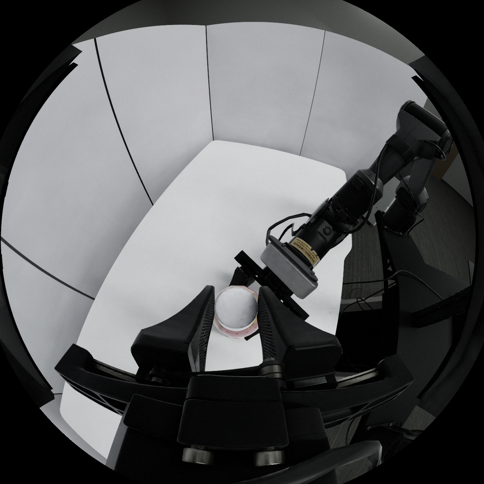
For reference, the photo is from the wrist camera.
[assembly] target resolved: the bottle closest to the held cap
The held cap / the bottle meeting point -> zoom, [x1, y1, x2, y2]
[180, 250, 300, 370]
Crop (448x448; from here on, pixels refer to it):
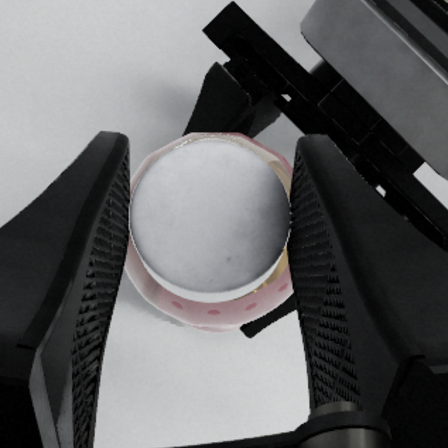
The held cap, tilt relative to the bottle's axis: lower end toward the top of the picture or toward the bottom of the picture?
down
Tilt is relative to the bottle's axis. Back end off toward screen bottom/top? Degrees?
Toward screen top, 5°
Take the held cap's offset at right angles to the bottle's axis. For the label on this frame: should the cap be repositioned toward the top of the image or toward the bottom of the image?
Top
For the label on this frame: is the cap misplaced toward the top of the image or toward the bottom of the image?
Bottom
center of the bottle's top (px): x=211, y=183
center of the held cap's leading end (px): x=210, y=229
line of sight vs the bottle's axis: 14°
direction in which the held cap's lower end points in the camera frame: [-0.02, 0.60, 0.80]
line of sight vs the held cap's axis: 15°
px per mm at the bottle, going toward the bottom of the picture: 4.0
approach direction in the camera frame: [-0.01, 0.53, 0.85]
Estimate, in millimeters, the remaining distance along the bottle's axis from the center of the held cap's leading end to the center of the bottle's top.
Unclear when looking along the axis: roughly 9 to 26 mm. A look from the side would settle it.
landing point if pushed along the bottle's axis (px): x=212, y=244
